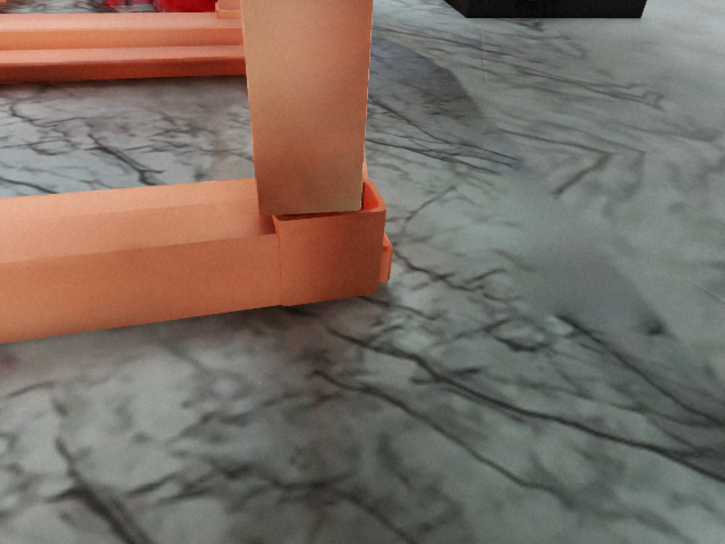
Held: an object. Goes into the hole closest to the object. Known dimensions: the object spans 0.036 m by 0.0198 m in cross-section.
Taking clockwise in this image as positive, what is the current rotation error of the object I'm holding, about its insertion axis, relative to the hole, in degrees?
+6°

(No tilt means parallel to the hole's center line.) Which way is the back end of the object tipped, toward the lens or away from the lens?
Toward the lens

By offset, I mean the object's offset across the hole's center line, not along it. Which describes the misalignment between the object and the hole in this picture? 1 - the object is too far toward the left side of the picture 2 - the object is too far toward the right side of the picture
1

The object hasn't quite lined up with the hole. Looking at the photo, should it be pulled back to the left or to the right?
It should be pulled back to the right.

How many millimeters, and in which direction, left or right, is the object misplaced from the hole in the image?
7 mm, left

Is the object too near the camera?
Yes

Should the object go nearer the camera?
No

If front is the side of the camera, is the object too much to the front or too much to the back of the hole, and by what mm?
Too much to the front, 3 mm.
